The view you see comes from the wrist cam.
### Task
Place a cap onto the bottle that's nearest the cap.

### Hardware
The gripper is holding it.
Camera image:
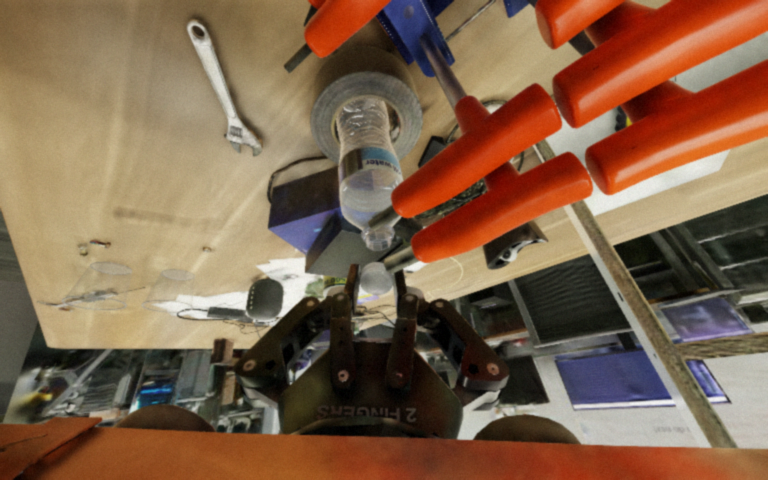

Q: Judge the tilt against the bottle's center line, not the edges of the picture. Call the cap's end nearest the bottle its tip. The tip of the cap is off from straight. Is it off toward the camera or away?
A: away
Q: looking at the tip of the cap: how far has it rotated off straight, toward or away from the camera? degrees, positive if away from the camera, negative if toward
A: +27°
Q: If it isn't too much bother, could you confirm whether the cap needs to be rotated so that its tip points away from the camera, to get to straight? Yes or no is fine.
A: No
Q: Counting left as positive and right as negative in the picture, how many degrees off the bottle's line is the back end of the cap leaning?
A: 5°
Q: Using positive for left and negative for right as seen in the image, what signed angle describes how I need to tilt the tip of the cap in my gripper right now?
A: 5°
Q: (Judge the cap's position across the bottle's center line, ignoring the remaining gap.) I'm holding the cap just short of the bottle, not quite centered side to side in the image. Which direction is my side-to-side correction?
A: Rightward.
